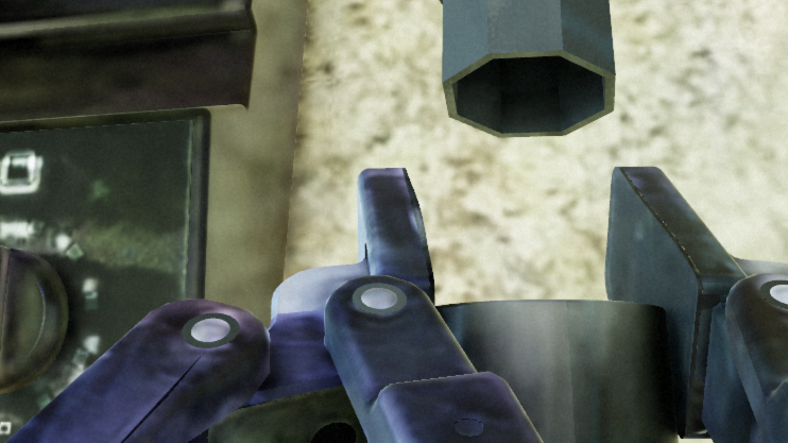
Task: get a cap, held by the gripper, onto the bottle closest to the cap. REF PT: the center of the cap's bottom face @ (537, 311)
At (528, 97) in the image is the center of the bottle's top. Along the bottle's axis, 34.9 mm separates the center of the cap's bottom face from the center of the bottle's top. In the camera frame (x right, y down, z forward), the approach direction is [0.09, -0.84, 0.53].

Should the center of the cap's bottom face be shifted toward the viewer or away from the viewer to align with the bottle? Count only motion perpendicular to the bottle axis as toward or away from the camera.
away

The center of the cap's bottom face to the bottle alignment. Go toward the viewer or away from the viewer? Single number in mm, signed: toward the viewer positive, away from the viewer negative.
-3.3

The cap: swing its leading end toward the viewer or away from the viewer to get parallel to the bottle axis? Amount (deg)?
15.1° away

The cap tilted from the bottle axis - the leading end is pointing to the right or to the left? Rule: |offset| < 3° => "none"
none

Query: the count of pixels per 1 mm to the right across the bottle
6.8

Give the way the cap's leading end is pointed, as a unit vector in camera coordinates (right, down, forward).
[0.01, -0.95, 0.31]

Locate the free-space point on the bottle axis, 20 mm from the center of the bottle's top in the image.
(533, 218)

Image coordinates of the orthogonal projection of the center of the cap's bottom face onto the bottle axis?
(537, 320)

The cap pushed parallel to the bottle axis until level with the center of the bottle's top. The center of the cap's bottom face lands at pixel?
(528, 85)
